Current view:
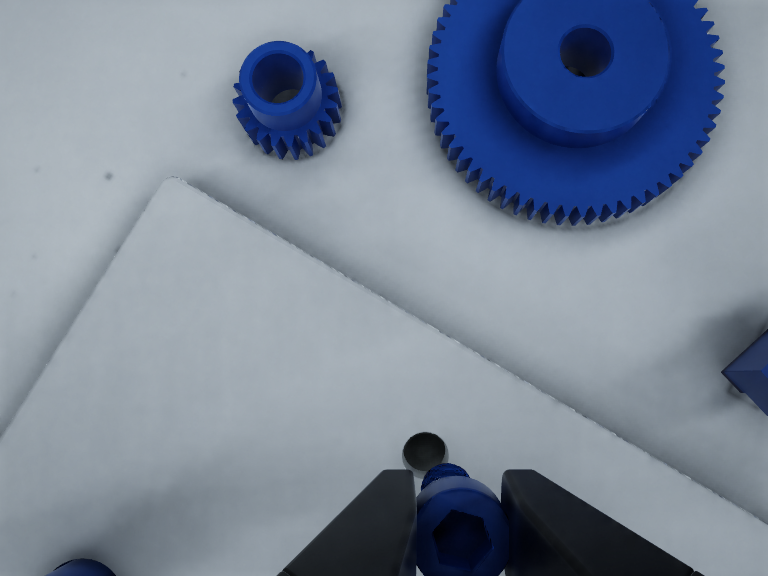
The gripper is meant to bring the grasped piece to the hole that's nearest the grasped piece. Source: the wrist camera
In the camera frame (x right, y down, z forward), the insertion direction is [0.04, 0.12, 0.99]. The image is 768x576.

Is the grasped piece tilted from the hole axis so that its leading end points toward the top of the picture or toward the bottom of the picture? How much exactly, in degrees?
up, 5°

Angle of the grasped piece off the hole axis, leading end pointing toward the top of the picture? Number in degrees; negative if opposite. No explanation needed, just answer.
5

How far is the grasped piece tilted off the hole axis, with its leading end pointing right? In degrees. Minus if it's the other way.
-1

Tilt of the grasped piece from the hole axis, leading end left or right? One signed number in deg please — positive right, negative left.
-1

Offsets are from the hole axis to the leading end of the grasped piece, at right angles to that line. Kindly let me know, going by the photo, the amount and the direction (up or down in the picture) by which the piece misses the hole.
Down, 2 mm

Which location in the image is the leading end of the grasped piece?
(446, 488)

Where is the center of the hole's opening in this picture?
(425, 455)

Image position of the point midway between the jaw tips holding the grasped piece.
(447, 507)

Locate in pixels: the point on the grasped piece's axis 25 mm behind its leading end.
(459, 531)

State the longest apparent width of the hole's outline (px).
47 px

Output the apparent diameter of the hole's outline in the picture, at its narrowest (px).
45 px

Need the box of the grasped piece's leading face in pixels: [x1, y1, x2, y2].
[420, 462, 472, 514]

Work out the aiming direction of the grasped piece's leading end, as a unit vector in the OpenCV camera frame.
[0.01, 0.02, 1.00]

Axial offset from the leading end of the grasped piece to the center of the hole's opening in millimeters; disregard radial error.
Can't tell exactly when looking along the axis: probably 23 to 41 mm. A look from the side would help.

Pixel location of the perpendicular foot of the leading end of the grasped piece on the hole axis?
(428, 472)

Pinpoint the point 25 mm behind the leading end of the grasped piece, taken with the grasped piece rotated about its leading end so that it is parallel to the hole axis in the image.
(454, 513)

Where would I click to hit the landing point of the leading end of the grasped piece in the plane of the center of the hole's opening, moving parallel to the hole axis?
(440, 468)
